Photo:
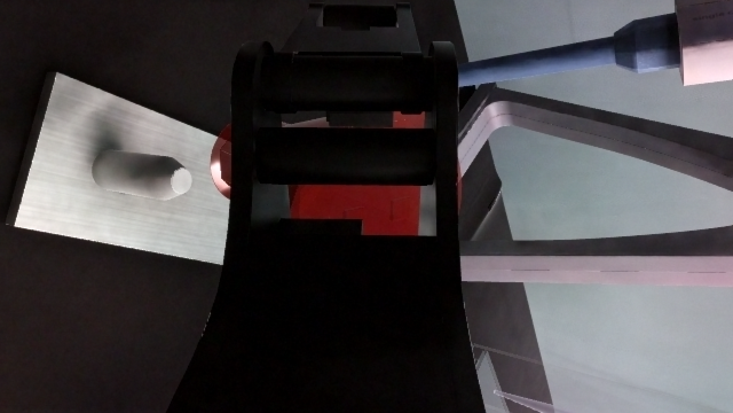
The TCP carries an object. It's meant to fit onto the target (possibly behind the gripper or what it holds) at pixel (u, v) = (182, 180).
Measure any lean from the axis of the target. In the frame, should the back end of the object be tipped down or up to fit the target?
up
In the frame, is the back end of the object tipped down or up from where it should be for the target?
down
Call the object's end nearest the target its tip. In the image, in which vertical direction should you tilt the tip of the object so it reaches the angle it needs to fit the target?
Down
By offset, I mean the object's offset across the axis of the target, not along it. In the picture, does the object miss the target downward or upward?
It misses upward in the picture.
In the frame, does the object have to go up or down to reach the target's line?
It has to go down in the frame.
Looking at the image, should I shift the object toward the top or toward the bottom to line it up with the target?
Shift it toward the bottom of the image.
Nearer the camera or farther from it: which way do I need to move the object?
Nearer the camera.
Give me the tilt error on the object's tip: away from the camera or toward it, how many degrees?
Away from the camera, 13°
